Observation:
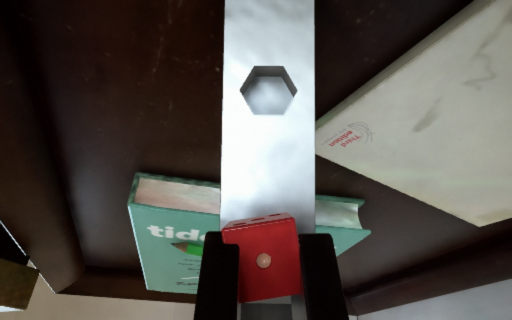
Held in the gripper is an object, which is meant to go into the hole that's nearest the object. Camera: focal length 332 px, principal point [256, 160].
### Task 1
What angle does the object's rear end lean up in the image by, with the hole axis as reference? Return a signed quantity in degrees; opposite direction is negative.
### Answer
0

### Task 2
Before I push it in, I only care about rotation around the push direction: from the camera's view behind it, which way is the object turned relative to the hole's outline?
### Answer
Counterclockwise

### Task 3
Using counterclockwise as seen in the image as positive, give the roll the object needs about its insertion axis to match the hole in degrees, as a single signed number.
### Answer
-10

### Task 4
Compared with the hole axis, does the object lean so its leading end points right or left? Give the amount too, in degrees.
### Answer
0°

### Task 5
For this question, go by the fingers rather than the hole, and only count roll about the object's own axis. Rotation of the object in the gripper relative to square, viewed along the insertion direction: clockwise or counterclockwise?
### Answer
Counterclockwise

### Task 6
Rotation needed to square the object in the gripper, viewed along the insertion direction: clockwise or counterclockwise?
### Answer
Clockwise

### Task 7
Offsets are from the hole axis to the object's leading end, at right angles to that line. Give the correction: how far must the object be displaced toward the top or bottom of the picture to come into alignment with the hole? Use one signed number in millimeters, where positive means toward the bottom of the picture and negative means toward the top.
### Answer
+7.6 mm

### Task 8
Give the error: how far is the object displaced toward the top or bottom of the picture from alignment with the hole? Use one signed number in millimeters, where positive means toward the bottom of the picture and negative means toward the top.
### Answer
-7.6 mm

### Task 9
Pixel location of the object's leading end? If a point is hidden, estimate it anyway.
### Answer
[263, 247]

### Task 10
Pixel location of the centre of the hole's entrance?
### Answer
[266, 271]

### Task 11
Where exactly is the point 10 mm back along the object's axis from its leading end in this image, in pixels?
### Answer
[263, 255]

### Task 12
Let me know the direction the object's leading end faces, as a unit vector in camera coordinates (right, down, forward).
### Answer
[0.01, 0.08, 1.00]

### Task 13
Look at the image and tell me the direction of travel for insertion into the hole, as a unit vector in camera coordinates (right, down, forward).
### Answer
[0.01, 0.09, 1.00]

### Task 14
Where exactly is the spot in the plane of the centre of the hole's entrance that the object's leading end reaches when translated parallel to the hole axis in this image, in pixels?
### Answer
[263, 241]

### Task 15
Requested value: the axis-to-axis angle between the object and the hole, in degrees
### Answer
0°
